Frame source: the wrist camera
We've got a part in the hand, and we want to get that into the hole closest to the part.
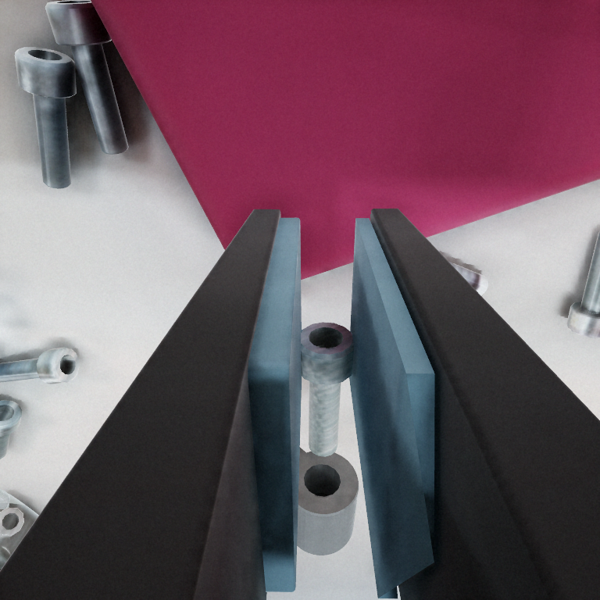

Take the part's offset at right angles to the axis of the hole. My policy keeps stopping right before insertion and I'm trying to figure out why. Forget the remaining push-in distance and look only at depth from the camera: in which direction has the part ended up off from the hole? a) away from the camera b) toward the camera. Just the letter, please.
b
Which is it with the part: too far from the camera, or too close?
Too close to the camera, 4.9 mm.
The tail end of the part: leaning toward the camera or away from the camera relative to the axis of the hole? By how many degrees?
0 degrees
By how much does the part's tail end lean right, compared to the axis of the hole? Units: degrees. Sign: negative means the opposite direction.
-1
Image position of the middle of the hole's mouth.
x=322, y=479
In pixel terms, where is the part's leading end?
x=323, y=446
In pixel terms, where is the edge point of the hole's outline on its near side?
x=321, y=496
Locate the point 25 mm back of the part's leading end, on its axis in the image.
x=325, y=342
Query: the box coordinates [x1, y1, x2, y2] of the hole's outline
[304, 464, 340, 496]
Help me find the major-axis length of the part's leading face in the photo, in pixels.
29 px
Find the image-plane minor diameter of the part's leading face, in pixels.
23 px
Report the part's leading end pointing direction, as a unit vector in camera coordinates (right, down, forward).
[0.01, 0.85, 0.53]
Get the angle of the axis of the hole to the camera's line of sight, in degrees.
35 degrees
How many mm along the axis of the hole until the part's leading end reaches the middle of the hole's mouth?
17.2 mm
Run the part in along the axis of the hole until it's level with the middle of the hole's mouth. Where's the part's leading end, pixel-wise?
x=319, y=500
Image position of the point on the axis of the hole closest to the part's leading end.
x=325, y=426
